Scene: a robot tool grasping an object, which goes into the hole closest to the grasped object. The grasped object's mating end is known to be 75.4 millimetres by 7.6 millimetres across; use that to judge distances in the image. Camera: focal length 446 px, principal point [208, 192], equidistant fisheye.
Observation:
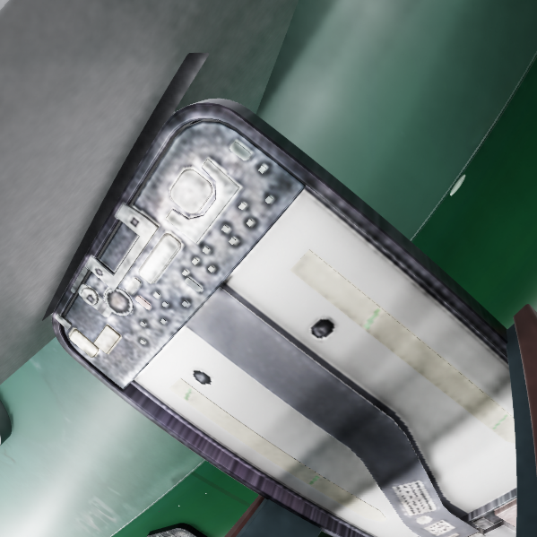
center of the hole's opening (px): [108, 208]
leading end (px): [105, 227]
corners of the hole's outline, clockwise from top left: [187, 52], [210, 52], [65, 302], [40, 322]
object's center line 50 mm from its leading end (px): [290, 375]
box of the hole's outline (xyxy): [40, 52, 210, 322]
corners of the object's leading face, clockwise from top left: [176, 102], [192, 97], [63, 307], [46, 321]
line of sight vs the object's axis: 78 degrees
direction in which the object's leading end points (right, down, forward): [-0.78, -0.62, 0.08]
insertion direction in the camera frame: [-0.78, -0.61, 0.11]
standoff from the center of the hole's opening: 3.1 mm
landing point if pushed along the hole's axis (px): [94, 218]
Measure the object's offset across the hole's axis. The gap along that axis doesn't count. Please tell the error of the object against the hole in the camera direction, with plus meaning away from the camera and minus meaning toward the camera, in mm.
-3.4 mm
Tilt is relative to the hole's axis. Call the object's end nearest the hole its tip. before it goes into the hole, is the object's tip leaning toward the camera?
yes
